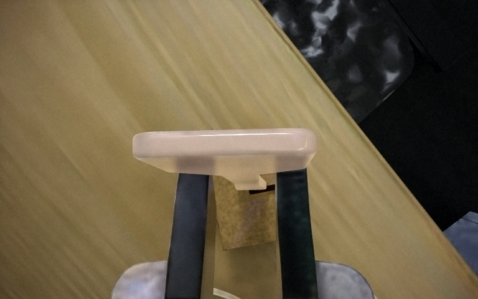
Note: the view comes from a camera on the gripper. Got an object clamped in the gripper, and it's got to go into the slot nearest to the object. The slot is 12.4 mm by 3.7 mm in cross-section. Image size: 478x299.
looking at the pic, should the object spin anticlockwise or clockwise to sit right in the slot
anticlockwise

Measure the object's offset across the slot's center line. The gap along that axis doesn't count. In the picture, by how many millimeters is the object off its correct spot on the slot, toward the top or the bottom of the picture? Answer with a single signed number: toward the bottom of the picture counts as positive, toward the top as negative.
-2.3 mm

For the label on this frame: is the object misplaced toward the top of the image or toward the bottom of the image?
Top

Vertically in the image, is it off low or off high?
High

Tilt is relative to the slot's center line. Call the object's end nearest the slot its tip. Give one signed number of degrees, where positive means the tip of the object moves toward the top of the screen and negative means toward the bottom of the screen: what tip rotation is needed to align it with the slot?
6

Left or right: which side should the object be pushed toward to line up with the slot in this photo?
right

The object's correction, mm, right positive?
5.1 mm
